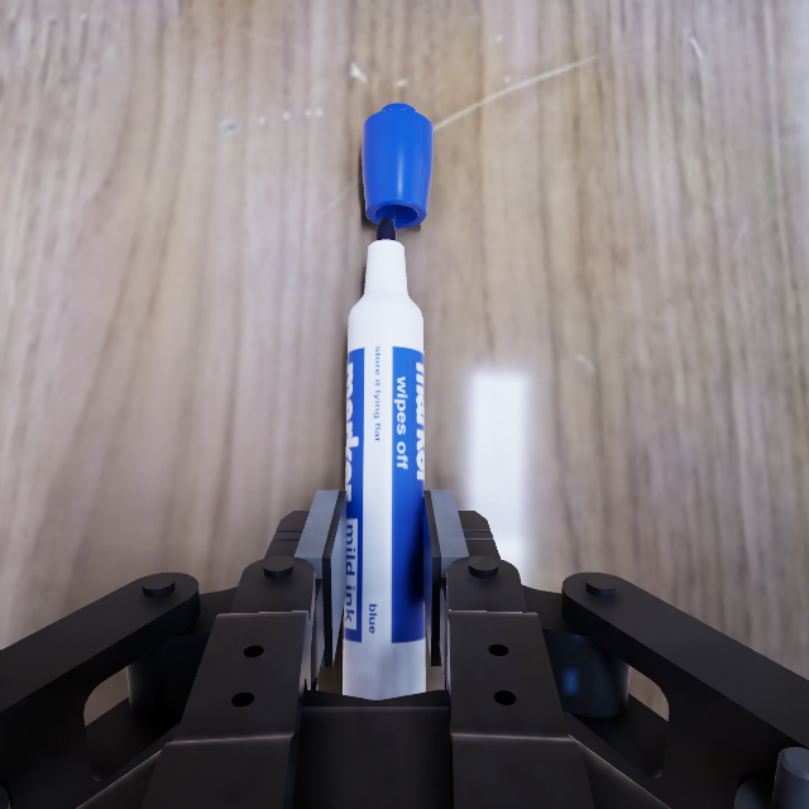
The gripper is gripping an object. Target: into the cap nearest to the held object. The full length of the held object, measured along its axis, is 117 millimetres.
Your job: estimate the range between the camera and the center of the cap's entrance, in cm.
17.8 cm

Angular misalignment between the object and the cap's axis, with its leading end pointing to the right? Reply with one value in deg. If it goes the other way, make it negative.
-1

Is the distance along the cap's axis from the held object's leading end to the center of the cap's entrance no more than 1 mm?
Yes

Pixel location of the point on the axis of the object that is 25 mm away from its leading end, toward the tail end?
[383, 311]

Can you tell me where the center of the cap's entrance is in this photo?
[396, 215]

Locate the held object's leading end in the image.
[384, 215]

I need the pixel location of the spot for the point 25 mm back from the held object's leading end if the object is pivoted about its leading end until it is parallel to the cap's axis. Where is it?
[381, 310]

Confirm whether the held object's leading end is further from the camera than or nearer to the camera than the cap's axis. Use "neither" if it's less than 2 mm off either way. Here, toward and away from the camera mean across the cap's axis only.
neither

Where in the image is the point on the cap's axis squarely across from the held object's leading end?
[396, 215]

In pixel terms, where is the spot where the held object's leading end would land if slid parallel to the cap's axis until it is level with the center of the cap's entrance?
[384, 214]
